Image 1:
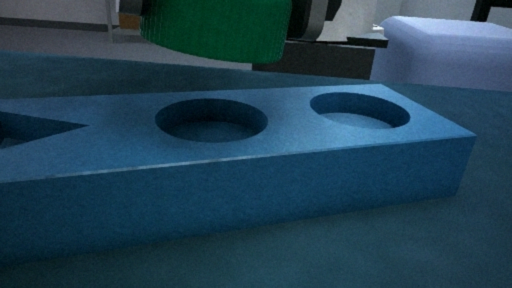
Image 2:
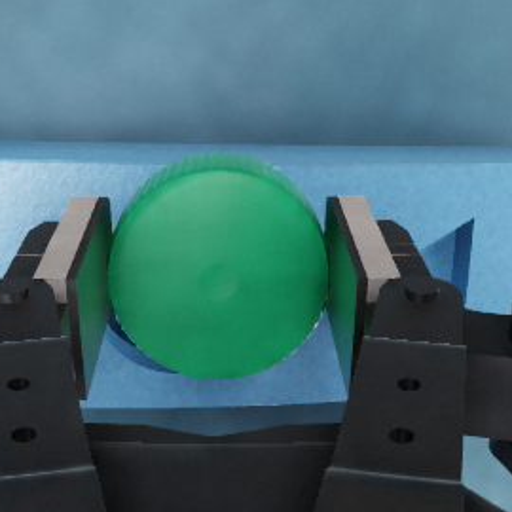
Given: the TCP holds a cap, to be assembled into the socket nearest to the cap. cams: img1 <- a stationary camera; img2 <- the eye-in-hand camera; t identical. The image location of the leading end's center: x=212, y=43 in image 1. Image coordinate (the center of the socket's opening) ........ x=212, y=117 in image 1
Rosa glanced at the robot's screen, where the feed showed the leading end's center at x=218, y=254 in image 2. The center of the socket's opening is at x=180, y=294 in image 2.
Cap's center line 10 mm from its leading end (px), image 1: x=217, y=8
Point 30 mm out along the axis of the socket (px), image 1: x=213, y=37
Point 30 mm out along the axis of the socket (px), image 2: x=192, y=340
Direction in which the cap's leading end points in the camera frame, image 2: [0.01, -0.09, 1.00]
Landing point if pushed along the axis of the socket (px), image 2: x=200, y=216
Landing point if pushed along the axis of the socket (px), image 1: x=211, y=141
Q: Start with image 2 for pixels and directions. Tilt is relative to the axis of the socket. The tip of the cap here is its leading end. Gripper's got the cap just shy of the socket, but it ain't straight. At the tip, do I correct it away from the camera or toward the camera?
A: Toward
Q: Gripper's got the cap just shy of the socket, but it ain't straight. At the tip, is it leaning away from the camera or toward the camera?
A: Away
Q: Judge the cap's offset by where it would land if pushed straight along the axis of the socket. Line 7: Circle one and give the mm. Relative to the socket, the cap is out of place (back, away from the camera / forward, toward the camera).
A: Forward, toward the camera, 17 mm
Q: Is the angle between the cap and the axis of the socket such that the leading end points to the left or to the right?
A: Right
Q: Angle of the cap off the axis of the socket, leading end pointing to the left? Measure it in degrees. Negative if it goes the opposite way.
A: -7
